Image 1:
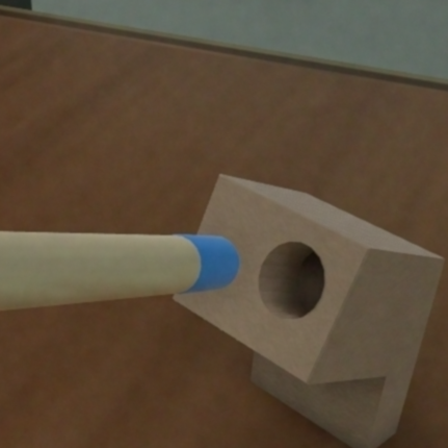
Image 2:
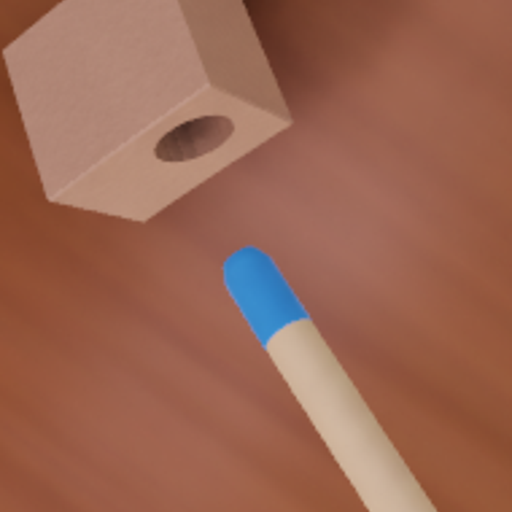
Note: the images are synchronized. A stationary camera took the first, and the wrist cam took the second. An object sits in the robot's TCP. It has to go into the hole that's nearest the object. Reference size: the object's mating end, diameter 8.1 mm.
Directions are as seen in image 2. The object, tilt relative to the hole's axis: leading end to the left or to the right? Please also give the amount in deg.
9.8 deg left

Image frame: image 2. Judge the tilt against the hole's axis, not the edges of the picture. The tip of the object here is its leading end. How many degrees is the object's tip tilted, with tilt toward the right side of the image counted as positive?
-9.8°

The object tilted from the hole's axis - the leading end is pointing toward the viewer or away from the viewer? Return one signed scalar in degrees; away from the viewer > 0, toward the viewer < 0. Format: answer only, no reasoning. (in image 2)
5.8

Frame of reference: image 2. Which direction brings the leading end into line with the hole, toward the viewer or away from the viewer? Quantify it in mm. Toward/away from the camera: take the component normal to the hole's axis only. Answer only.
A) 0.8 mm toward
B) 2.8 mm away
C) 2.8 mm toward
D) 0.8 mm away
B

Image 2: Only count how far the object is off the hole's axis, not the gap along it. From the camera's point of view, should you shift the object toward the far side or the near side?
The far side

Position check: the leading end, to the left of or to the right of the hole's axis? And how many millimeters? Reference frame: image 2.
0.1 mm left

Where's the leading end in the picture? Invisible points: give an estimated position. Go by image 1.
[222, 262]

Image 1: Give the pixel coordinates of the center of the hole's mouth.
[290, 280]

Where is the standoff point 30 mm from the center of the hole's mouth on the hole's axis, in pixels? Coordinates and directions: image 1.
[181, 273]

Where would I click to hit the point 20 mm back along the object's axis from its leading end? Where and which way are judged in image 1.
[155, 265]

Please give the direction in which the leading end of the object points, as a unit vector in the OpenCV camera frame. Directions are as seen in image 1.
[0.50, -0.16, 0.85]

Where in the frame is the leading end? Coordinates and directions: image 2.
[240, 259]

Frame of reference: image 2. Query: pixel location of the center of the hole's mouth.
[194, 139]

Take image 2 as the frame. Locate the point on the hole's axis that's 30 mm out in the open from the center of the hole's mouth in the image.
[259, 306]

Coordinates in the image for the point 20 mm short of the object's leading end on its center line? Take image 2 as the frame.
[308, 365]

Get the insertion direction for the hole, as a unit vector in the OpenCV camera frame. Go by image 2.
[-0.40, -0.91, 0.11]

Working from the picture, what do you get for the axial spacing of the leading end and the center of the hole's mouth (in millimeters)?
22.9

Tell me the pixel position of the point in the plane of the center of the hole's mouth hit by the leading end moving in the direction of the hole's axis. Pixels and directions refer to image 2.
[190, 132]

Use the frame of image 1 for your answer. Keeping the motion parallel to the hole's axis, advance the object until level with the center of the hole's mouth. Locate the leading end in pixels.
[301, 269]
